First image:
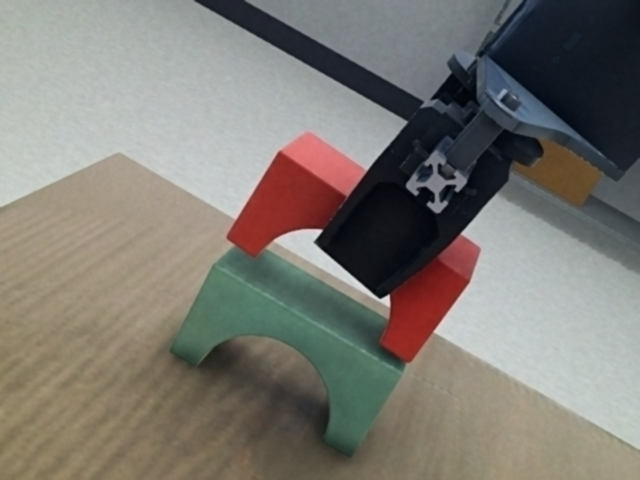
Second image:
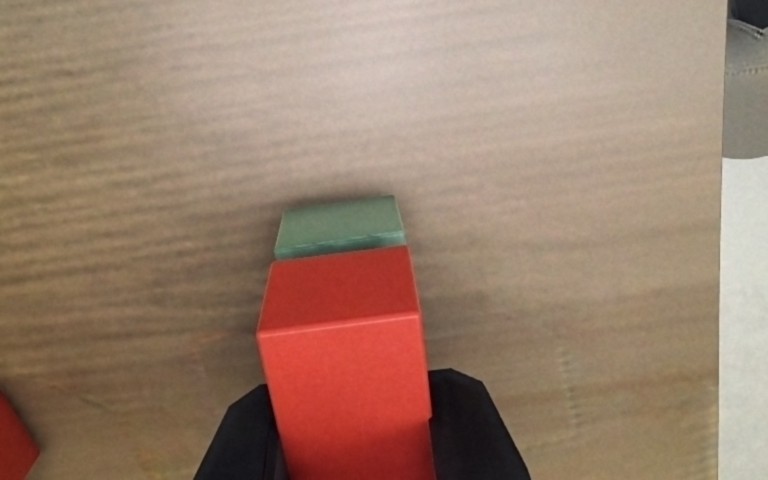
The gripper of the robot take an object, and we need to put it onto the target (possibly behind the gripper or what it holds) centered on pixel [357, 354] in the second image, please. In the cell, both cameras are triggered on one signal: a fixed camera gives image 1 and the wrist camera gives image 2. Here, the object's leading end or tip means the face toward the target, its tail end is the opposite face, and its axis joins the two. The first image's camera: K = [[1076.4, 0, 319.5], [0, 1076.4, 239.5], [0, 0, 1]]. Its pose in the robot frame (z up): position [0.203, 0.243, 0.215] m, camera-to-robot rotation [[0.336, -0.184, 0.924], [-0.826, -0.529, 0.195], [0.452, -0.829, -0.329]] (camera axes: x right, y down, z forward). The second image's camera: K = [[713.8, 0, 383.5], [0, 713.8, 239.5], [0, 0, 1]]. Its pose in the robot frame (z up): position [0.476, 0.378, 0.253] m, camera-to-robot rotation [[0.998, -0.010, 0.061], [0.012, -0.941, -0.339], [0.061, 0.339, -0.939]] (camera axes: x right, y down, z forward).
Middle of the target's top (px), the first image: [319, 300]
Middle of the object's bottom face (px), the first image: [328, 284]
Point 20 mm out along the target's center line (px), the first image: [352, 242]
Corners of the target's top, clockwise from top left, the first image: [211, 262], [243, 234], [419, 335], [404, 374]
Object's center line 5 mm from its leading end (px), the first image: [338, 270]
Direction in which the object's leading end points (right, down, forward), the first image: [-0.51, 0.78, 0.36]
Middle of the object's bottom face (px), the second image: [357, 366]
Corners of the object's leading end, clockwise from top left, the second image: [270, 260], [408, 242], [432, 457], [314, 472]
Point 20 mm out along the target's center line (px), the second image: [359, 400]
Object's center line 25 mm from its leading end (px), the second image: [359, 437]
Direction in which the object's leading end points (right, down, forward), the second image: [-0.05, -0.42, 0.91]
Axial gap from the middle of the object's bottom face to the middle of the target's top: 5.7 mm
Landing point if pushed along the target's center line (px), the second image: [357, 354]
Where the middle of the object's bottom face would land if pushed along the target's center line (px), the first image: [319, 300]

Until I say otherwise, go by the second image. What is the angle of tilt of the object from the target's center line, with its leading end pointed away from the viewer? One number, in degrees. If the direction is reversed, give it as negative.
-4.7

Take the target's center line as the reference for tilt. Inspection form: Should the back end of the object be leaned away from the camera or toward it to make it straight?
The back end should be leaned 4.7° toward the camera.

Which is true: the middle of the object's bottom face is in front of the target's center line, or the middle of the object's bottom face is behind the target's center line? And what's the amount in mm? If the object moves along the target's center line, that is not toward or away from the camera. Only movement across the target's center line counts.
0.0 mm

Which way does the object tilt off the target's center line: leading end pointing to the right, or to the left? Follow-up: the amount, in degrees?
Right, 1.0°

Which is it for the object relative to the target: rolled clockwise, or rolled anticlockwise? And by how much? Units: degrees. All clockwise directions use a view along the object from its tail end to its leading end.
Clockwise, 0.4°

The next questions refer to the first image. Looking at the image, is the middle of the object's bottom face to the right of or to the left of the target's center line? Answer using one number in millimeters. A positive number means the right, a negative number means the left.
0.0

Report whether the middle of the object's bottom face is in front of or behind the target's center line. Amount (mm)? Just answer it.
In front, 0.1 mm
